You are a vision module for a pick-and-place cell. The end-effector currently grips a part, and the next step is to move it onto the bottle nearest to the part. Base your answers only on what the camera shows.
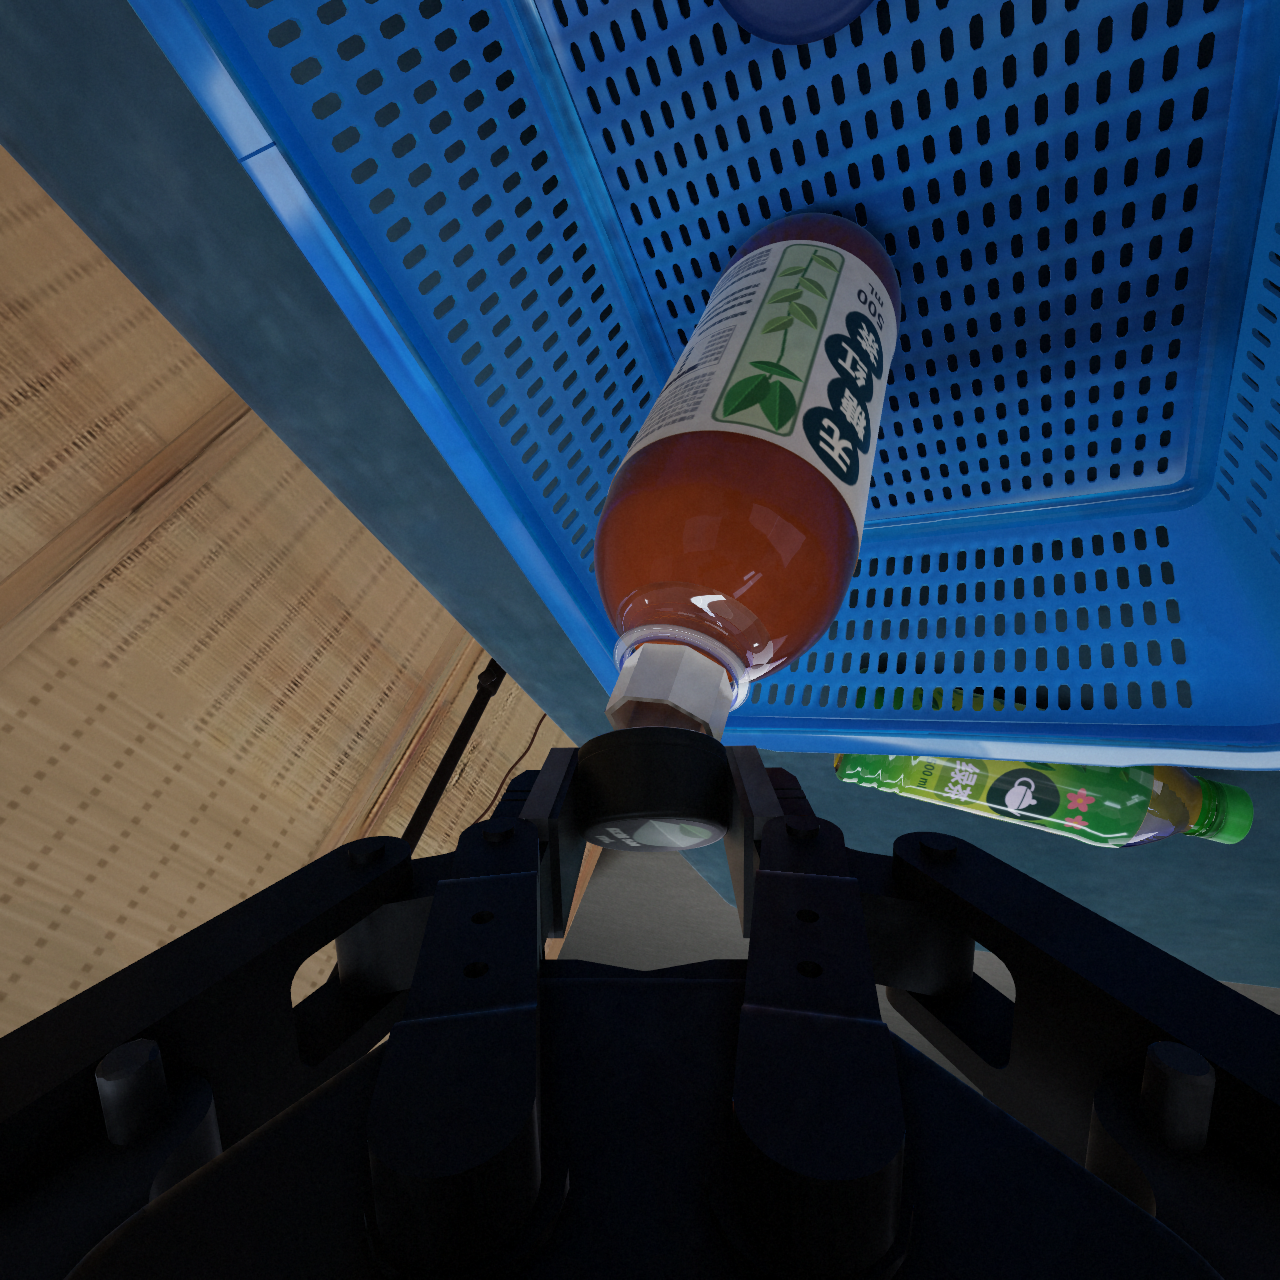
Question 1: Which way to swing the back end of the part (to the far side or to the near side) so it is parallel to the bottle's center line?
near side

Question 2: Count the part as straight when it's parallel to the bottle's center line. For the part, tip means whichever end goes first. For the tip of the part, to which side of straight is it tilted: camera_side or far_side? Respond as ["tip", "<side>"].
["tip", "camera_side"]

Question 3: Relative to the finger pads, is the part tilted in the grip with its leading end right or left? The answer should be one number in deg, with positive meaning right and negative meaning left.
-1

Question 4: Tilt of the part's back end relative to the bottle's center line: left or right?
right

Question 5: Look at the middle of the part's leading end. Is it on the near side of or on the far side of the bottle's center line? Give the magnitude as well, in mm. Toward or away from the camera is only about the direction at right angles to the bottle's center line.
0.0 mm

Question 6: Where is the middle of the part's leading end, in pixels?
(652,753)

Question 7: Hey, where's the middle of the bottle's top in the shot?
(660,731)

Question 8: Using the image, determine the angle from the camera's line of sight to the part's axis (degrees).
70 degrees

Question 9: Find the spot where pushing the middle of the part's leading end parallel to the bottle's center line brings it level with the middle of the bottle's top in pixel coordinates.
(659,730)

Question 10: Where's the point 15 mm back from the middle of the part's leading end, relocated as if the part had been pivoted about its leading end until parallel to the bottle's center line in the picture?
(629,818)
